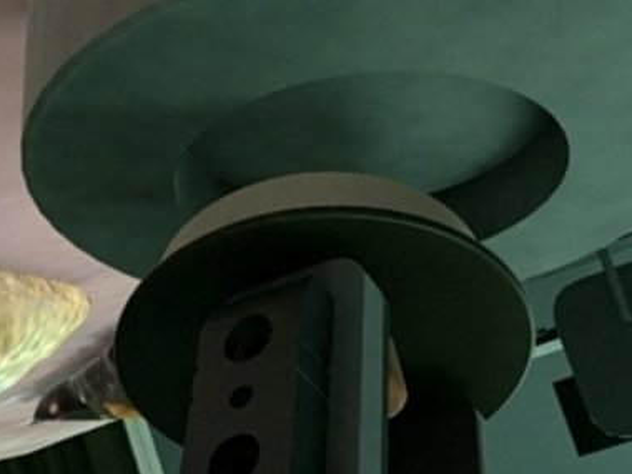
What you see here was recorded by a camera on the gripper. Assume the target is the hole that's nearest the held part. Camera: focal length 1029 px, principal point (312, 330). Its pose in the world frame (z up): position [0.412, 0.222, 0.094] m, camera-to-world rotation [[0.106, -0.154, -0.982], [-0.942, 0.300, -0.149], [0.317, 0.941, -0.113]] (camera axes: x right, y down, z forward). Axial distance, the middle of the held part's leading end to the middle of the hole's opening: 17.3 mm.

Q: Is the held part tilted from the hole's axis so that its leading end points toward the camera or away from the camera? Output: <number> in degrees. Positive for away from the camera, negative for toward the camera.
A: 19
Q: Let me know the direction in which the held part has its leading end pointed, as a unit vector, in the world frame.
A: [-0.52, -0.28, -0.81]
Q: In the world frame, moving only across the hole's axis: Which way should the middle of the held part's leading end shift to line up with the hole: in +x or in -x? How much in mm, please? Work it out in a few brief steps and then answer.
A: Move right ≈ 8.9 mm, along [0.16, -0.96, 0.25]
Move away from the camera ≈ -1.1 mm, along [-0.97, -0.09, 0.24]
x: 8.9 × 0.16 + -1.1 × -0.97 = 2.5 mm
Answer: +x, 2.5 mm
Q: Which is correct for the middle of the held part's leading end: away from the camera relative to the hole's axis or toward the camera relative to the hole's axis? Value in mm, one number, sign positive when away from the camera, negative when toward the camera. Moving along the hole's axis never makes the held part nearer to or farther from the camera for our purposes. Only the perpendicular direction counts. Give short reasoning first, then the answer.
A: Leading end at (321, 294), hole at (370, 185)
Gap along the axis ≈ 17.3 mm
Pushed straight in, it lands at (314, 193)
Its miss has a component of 3.4 px away from the camera
Scale that way ≈ 3.05 px/mm
Offset = 3.4 / 3.05 = 1.1 mm
Answer: 1.1
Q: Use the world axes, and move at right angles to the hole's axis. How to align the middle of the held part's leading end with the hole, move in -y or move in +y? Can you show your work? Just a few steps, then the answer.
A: Move right ≈ 8.9 mm, along [0.16, -0.96, 0.25]
Move away from the camera ≈ -1.1 mm, along [-0.97, -0.09, 0.24]
y: 8.9 × -0.96 + -1.1 × -0.09 = -8.4 mm
Answer: -y
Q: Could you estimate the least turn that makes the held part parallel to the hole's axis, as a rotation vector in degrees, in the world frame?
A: [2, -18, 5]
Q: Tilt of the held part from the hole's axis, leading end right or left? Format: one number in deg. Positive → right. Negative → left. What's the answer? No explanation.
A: -1
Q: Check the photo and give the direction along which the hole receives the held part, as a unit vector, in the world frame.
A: [-0.21, -0.28, -0.94]
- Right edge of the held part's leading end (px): (486, 280)
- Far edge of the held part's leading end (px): (332, 392)
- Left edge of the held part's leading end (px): (157, 308)
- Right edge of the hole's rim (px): (566, 170)
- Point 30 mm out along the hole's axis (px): (386, 367)
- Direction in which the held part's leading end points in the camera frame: [-0.05, -0.77, 0.64]
